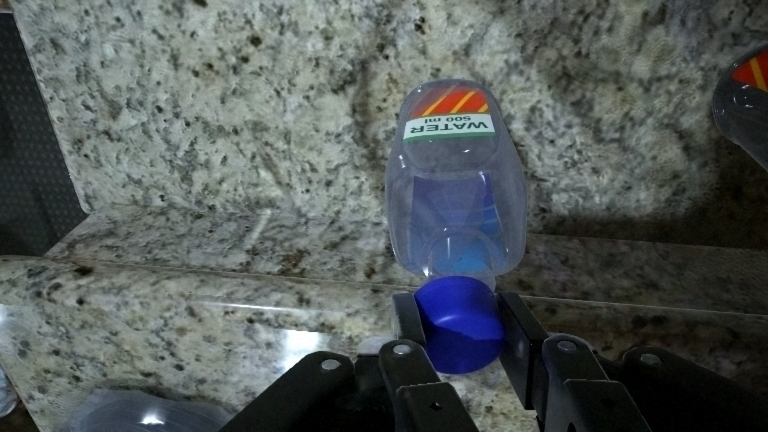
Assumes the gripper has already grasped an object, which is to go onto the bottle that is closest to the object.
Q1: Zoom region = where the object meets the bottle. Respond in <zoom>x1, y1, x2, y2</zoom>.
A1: <zoom>410, 210, 570, 370</zoom>
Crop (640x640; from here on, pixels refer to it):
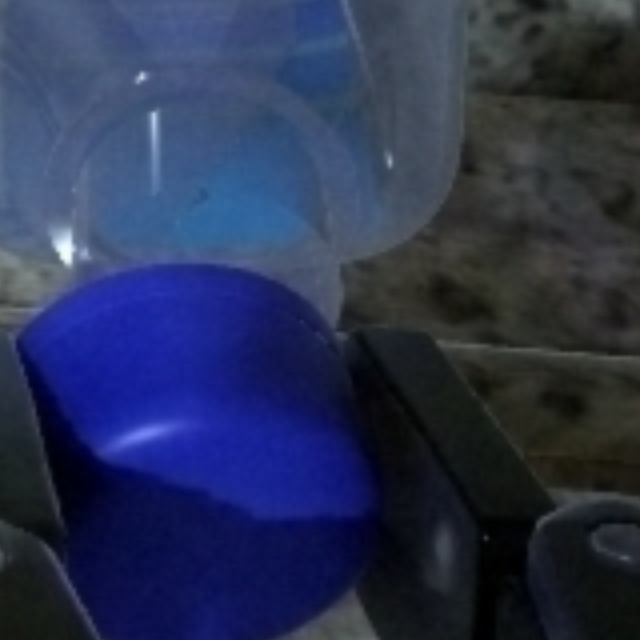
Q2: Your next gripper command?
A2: Tilt the object's rear end 7° to the left and 3° toward the viewer, pivoting on its leading end. Shift the object 3.8 mm to the right and 1.9 mm away from the viewer. Then guide it straight on.
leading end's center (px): (167, 391)
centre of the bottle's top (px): (205, 296)
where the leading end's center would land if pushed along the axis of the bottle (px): (164, 281)
